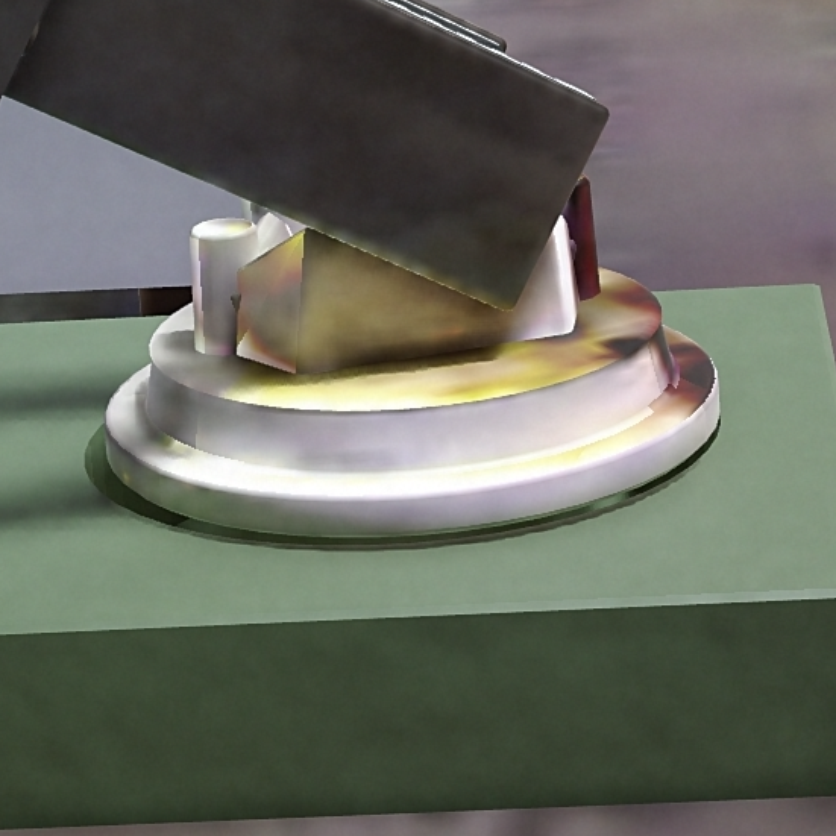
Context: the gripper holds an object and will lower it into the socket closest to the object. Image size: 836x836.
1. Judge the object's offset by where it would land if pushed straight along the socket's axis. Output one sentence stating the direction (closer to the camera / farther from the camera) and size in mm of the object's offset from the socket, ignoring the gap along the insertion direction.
The object is 4 mm closer to the camera.
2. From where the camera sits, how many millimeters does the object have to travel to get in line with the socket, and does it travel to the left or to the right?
1 mm, to the left
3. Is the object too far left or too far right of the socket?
right
